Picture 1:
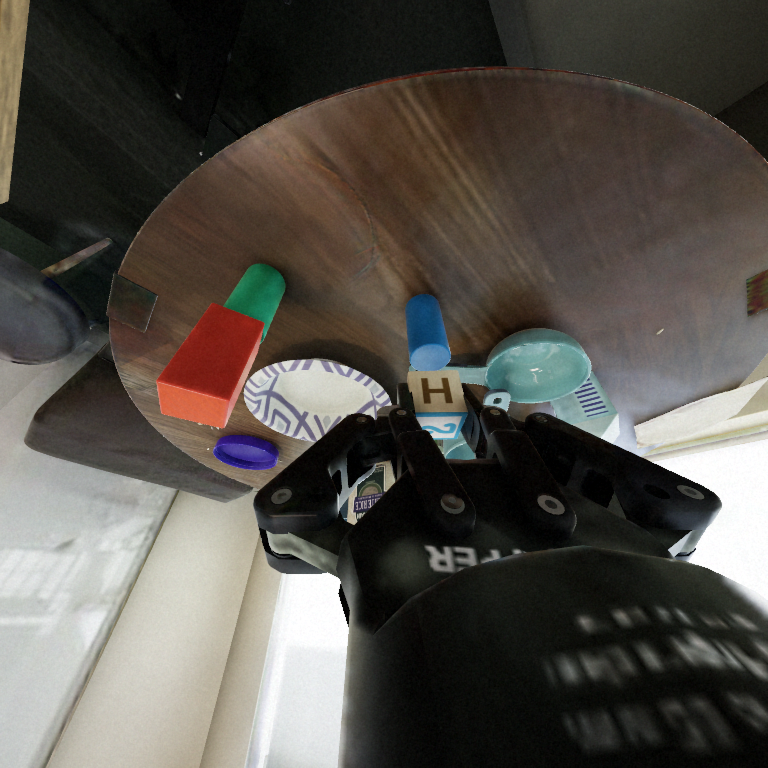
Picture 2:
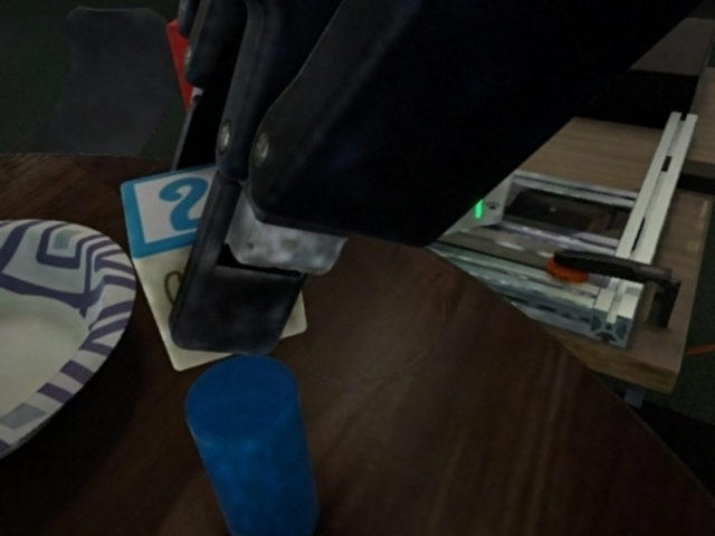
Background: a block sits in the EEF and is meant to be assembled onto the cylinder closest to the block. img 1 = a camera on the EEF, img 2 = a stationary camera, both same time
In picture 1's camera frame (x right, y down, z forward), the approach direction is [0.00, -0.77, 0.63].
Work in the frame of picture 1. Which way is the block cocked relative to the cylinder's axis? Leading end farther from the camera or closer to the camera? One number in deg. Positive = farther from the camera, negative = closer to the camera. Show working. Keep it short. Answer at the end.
If it were straight, the block would be seen about 52° from end-on
It's seen about 52° from end-on
Its back end leans 52 - 52 = 0°
Final answer: 0

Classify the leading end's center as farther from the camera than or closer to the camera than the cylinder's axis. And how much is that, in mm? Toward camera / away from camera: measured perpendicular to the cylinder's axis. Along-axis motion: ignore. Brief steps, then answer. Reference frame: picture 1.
Picture 1: leading end at (429,385), cylinder at (430,359)
Picture 2: leading end at (229,310), cylinder at (241,394)
Let g be the gap along the axis, d the offset away from picture 1's camera, and s the offset to the right in picture 1
s ≈ -2.6 mm
In picture 1 it looks 16.2 mm out along the axis: 0.72 g + 0.69 d + 0.01 s = 16.2
In picture 2 it looks 2.6 mm across the axis (right is positive): -0.97 d + 0.23 s = 2.6
Solving: g = 25.7 mm, d = -3.3 mm
Final answer: 3.3 mm closer

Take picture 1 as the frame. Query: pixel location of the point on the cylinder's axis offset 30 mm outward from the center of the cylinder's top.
(435,393)

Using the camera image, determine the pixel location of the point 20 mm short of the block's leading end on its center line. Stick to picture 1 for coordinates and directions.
(433,411)

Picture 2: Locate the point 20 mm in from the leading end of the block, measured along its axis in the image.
(210,241)

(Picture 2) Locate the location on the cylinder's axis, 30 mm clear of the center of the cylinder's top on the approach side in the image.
(217,308)

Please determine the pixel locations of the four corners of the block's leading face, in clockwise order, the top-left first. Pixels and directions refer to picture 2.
(158,290), (272,257), (309,332), (176,376)

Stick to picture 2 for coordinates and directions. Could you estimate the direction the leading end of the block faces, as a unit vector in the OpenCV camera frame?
[0.07, 0.78, 0.63]

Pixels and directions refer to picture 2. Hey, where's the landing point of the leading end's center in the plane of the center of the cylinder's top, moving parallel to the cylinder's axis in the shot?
(248,382)

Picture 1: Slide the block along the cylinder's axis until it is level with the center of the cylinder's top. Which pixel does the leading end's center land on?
(425,356)

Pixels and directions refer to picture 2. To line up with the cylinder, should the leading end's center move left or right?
Left
